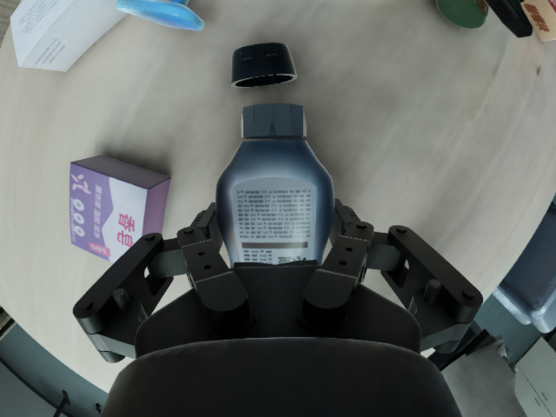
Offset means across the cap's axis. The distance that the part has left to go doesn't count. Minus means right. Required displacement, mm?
3 mm
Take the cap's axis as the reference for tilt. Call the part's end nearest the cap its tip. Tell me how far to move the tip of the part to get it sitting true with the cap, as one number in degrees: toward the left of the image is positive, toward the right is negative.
6°
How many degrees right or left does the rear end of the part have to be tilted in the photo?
6° right.
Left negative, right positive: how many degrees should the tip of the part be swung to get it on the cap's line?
-6°
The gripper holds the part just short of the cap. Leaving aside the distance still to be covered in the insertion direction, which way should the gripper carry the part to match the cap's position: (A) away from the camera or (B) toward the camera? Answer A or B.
A
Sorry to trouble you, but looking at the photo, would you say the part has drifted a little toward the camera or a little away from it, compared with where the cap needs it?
toward
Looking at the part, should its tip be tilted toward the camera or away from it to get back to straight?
toward
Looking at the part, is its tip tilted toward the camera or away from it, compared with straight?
away
